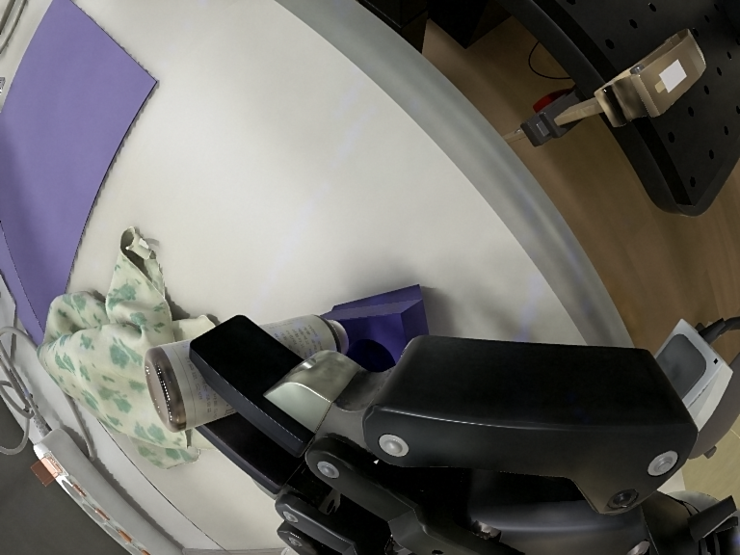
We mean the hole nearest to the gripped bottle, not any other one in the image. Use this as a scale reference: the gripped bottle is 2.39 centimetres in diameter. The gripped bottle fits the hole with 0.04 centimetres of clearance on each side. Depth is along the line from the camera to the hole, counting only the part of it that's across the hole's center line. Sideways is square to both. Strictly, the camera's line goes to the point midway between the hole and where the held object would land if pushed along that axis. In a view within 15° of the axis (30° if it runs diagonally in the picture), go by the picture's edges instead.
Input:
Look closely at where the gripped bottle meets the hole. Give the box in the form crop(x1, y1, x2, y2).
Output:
crop(120, 170, 470, 520)
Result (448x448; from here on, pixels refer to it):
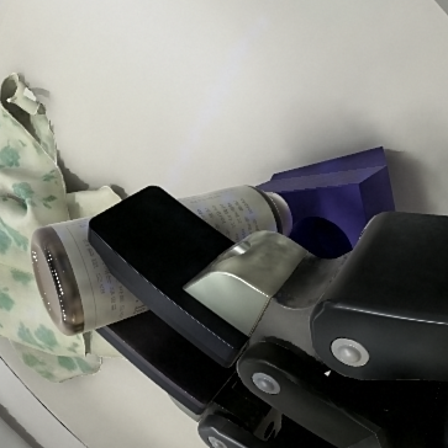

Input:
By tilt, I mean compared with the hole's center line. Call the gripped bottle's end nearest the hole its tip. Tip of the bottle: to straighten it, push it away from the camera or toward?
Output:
Away

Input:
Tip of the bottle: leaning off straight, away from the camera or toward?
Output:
Toward

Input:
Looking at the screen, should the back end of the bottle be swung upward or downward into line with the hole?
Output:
downward

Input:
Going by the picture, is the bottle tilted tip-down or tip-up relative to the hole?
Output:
tip-down

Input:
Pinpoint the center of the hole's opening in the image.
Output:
(318, 252)

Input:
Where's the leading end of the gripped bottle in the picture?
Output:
(272, 217)

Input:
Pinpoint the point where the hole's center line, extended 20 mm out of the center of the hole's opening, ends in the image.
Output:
(286, 277)

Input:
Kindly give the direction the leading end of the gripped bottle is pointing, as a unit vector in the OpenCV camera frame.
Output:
[0.60, -0.08, 0.80]

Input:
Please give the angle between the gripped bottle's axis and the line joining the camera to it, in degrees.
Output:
46

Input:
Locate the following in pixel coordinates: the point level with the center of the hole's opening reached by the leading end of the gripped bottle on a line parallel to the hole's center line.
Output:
(291, 207)

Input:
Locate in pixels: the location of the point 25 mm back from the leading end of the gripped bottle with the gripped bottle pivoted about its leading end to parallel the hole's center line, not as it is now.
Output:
(219, 246)
